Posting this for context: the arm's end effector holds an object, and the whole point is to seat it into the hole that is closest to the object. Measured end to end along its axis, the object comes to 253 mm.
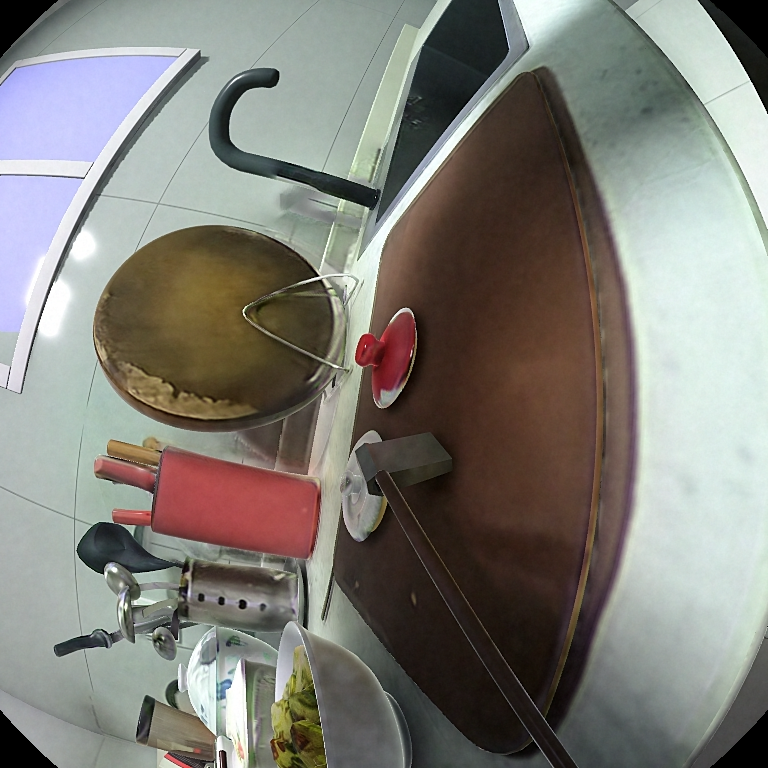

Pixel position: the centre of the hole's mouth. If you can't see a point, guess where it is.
(380, 485)
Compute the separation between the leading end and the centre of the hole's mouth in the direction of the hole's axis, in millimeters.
1.6 mm
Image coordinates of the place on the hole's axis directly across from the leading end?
(381, 487)
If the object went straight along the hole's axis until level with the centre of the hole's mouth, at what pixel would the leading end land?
(379, 471)
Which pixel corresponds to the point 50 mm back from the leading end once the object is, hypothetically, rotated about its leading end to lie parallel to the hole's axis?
(416, 550)
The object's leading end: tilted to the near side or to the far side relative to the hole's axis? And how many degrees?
Near side, 1°
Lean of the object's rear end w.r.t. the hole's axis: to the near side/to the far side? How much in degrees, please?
Far side, 1°
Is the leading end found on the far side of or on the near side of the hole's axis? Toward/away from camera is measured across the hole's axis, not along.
Near side
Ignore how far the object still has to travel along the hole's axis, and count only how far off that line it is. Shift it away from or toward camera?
Away
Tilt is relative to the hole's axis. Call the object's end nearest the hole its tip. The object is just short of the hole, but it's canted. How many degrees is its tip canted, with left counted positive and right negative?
+3°
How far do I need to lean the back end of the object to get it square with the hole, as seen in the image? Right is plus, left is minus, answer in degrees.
-3°
